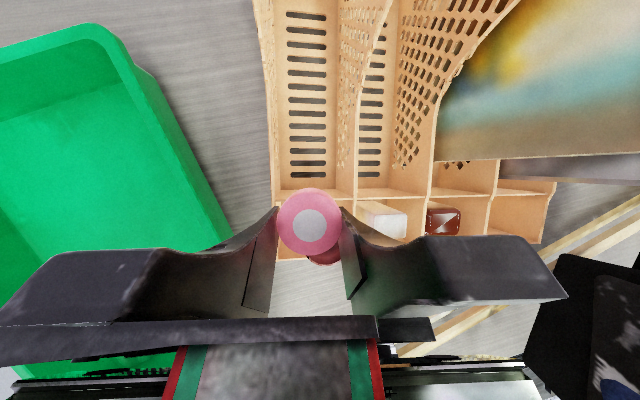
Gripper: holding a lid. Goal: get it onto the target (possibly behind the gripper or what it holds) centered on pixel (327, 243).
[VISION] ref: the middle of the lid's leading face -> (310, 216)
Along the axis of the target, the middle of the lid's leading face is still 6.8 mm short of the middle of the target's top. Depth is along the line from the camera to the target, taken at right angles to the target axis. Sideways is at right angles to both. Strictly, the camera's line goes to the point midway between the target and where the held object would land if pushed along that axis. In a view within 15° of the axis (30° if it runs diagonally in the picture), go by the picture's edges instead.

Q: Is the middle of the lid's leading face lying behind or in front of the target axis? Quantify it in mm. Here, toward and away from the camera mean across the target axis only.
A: in front, 29.6 mm

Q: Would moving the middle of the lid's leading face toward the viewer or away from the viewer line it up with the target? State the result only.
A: away

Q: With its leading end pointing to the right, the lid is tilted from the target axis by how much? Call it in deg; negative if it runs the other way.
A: +5.8

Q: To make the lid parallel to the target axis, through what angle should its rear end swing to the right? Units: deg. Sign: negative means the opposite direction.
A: +5.8

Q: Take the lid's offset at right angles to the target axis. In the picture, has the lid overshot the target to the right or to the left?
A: It has overshot to the left.

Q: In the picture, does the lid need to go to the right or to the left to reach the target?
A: It needs to go to the right.

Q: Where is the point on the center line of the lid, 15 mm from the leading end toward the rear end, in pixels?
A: (310, 221)

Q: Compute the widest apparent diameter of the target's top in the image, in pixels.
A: 49 px

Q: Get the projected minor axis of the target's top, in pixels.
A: 45 px

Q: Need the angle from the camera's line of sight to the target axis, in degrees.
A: 24.8°

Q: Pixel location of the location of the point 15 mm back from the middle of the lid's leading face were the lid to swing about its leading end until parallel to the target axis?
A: (312, 221)

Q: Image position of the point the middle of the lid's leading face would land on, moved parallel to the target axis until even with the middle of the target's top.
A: (309, 214)
